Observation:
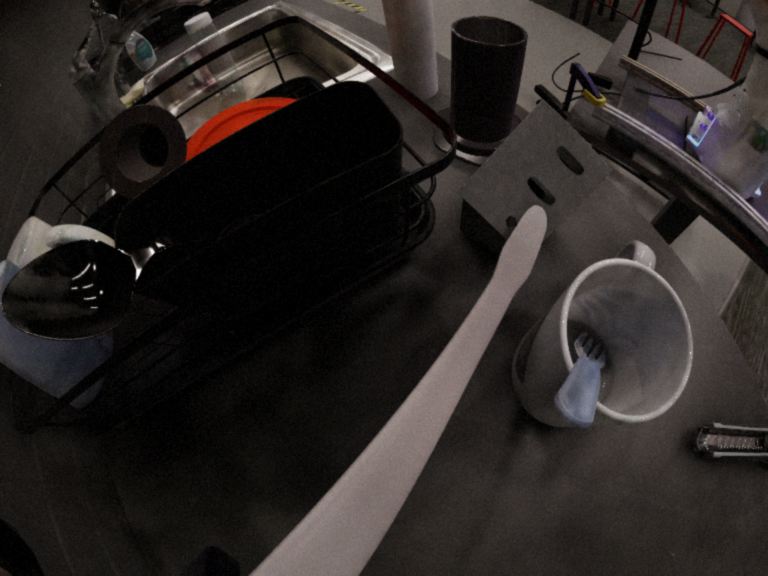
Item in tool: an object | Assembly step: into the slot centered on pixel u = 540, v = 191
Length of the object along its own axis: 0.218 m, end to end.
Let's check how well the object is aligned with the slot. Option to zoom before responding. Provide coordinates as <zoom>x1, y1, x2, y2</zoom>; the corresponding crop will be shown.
<zoom>510, 140, 630, 260</zoom>
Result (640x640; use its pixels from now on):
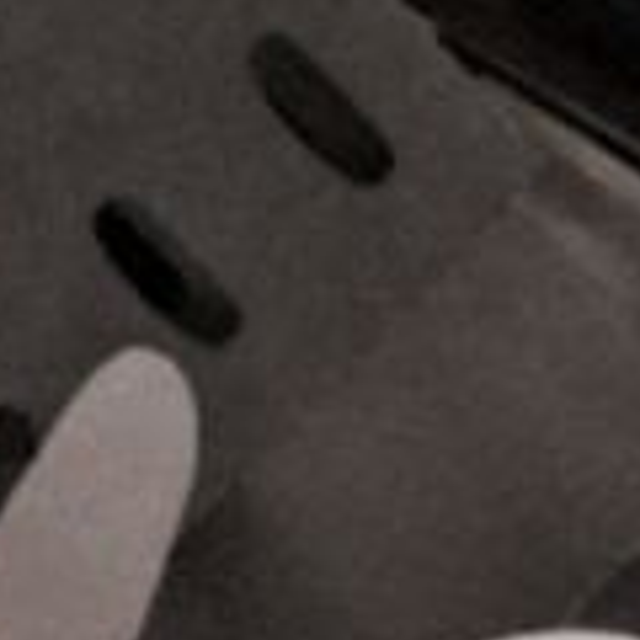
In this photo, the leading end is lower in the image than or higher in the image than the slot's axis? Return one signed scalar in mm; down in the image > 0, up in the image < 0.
9.1
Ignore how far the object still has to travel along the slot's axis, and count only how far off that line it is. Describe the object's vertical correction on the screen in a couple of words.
Move it up
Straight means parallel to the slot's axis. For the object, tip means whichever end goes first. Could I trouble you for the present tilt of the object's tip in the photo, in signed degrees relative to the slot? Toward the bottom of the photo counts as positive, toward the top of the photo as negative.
-14°
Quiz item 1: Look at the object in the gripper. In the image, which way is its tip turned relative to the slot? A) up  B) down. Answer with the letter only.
A
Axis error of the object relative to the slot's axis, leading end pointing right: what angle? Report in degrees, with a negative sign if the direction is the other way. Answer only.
16
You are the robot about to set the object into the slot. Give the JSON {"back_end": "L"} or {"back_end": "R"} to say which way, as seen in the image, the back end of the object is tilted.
{"back_end": "L"}
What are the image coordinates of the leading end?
(169, 369)
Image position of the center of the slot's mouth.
(165, 274)
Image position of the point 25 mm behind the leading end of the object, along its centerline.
(127, 459)
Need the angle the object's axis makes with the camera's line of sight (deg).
21
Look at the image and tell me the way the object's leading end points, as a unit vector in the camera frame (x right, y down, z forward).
[0.54, -0.51, 0.67]
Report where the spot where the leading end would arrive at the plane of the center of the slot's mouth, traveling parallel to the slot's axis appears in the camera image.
(158, 360)
